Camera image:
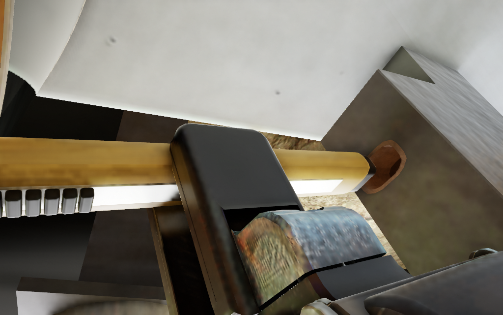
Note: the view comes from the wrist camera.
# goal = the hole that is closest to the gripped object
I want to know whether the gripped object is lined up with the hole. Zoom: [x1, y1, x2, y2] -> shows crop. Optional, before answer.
[260, 80, 420, 240]
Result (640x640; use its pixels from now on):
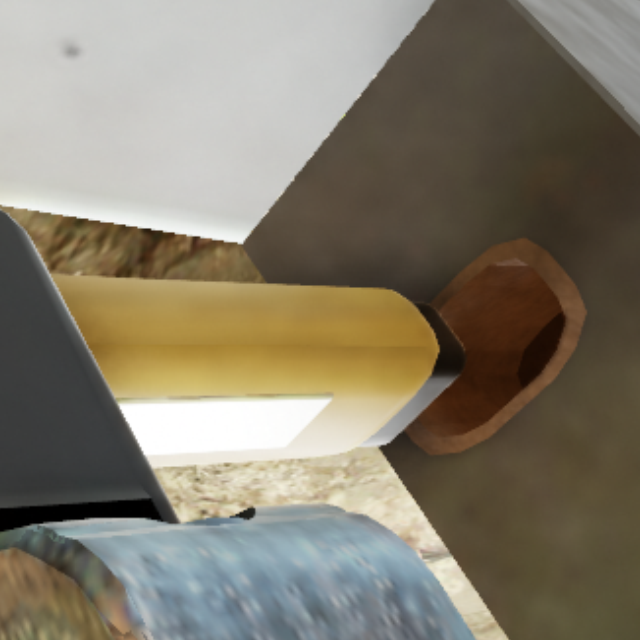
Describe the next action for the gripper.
Move the gripped object 1.7 mm toward the top of the picture and 4.6 mm toward the viewer. Then push it straight in.
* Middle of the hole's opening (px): (477, 351)
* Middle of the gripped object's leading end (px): (411, 374)
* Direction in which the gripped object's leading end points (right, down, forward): [0.83, 0.02, 0.55]
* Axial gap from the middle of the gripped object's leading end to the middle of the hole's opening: 2.1 mm
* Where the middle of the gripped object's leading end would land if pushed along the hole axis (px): (427, 373)
